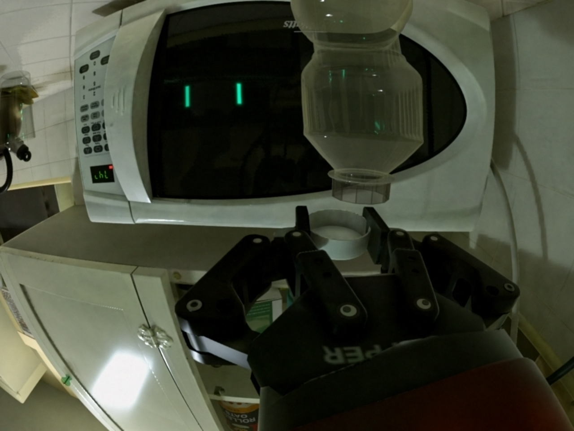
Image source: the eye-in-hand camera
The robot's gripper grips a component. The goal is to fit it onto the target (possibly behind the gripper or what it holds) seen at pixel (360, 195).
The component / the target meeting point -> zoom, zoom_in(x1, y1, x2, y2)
zoom_in(270, 150, 420, 300)
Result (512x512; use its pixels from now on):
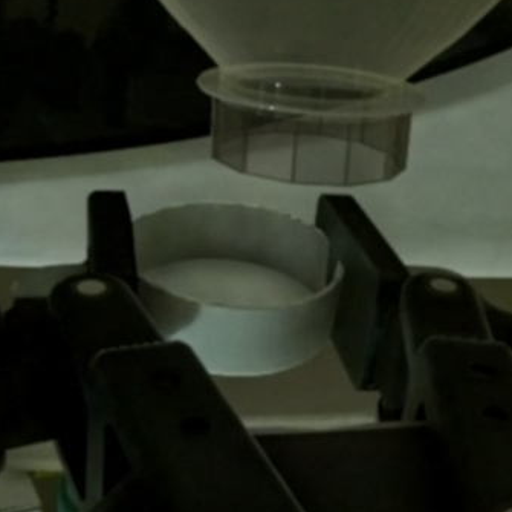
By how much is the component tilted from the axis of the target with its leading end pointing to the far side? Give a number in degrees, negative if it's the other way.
-6
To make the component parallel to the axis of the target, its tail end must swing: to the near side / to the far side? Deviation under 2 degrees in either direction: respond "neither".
near side
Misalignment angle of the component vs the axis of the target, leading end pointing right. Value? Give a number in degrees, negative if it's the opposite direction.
+3
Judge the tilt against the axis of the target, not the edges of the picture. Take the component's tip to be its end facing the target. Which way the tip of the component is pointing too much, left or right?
It points too much to the right.
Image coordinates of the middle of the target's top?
(307, 156)
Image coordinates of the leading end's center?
(233, 248)
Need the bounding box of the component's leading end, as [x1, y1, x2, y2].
[120, 200, 344, 308]
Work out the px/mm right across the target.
5.7
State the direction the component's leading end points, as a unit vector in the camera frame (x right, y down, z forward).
[0.01, -0.89, -0.45]
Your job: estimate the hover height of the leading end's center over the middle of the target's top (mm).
17.2
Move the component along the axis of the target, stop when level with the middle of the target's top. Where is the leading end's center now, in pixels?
(238, 155)
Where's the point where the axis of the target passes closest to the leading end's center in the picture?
(299, 249)
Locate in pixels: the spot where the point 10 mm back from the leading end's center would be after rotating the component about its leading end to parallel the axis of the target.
(229, 300)
